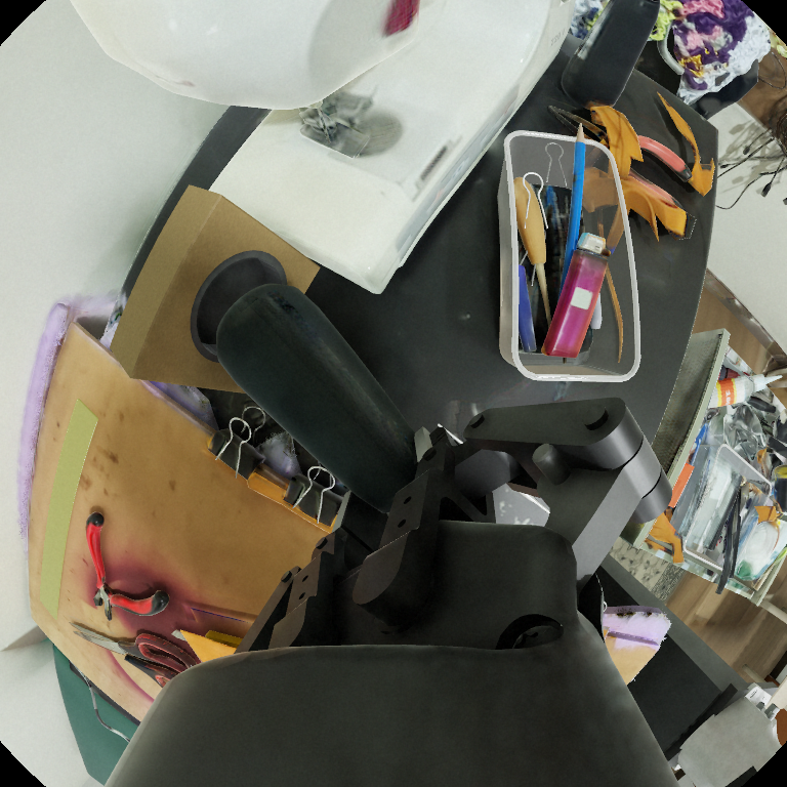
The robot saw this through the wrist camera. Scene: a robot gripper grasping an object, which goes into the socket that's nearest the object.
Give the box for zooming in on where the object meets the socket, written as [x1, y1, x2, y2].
[0, 180, 460, 640]
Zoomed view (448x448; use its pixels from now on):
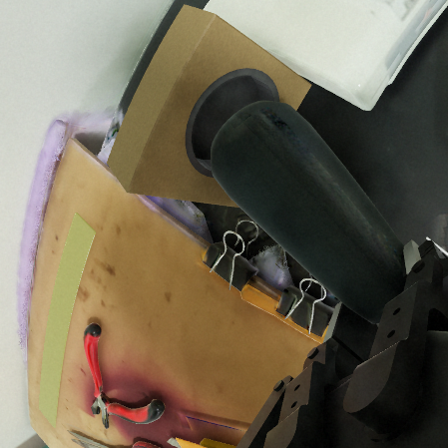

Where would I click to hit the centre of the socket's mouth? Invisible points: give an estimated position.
(235, 125)

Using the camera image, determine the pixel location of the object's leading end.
(243, 131)

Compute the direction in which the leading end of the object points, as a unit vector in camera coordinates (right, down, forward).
[-0.69, -0.72, 0.05]

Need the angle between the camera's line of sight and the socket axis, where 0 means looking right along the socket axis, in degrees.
44°

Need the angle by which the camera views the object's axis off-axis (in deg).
62°

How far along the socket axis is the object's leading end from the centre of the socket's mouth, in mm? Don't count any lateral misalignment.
6.9 mm

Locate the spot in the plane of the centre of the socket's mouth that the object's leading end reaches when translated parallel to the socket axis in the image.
(235, 125)

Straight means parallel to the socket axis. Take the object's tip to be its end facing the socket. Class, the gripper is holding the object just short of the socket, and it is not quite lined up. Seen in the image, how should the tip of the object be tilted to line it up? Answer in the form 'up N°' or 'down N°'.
down 13°

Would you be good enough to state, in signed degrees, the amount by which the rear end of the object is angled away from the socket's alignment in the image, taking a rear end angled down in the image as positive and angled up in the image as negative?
+13°

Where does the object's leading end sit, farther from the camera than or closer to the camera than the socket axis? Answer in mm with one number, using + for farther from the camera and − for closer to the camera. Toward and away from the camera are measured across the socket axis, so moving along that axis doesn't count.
-0.1

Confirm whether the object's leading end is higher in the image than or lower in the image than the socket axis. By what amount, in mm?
lower, 0.4 mm

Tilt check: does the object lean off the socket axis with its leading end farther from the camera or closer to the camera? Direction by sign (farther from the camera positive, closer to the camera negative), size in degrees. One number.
-16

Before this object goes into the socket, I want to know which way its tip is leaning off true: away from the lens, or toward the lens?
Toward the lens
